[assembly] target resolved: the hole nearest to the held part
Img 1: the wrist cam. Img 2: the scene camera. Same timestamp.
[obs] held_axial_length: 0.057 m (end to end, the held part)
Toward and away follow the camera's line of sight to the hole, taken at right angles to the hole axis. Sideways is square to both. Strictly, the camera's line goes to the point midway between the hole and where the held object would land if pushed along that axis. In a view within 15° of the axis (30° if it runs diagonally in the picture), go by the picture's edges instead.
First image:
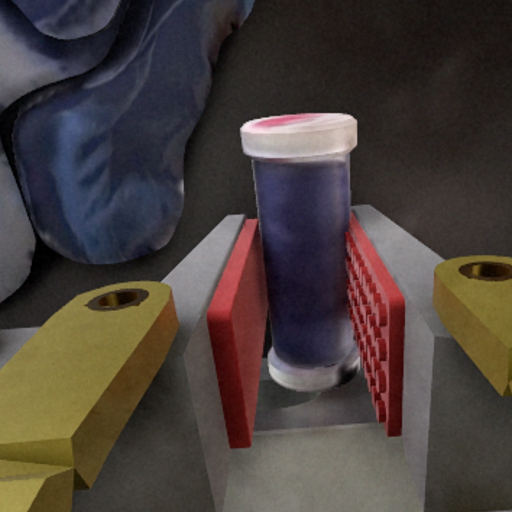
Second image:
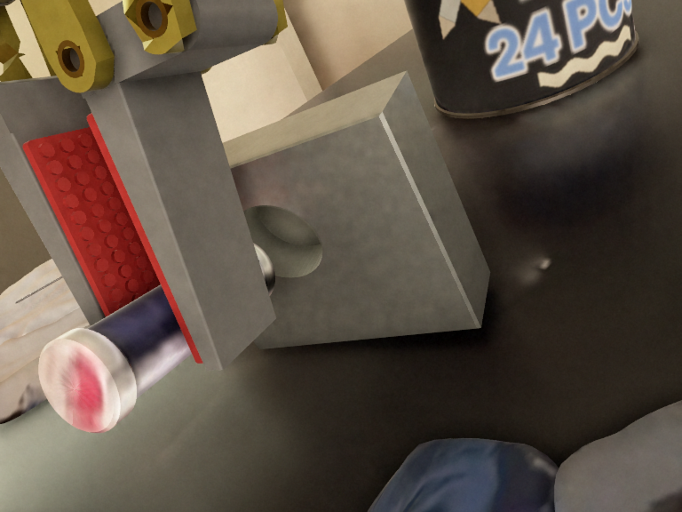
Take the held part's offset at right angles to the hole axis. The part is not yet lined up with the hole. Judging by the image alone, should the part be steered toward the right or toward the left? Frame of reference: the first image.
Toward the left
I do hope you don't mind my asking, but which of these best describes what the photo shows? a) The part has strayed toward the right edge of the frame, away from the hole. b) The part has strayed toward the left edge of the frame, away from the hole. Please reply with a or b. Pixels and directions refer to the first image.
a
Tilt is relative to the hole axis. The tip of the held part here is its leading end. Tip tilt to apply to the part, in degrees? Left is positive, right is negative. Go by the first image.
+2°
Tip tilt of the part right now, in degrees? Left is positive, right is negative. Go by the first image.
-2°
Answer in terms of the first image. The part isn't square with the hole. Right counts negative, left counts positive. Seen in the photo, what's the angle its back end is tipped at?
2°
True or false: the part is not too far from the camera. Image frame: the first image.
False
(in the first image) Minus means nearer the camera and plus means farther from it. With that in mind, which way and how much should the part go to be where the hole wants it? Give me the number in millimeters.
-4.3 mm
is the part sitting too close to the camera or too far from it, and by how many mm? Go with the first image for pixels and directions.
too far from the camera, 4.3 mm
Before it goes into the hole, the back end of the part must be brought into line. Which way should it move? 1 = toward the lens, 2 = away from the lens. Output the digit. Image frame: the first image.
2
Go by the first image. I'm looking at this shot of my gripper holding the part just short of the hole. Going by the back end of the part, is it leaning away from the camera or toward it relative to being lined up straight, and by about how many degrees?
Toward the camera, 23°
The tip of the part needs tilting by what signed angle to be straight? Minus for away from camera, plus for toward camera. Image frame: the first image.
+23°
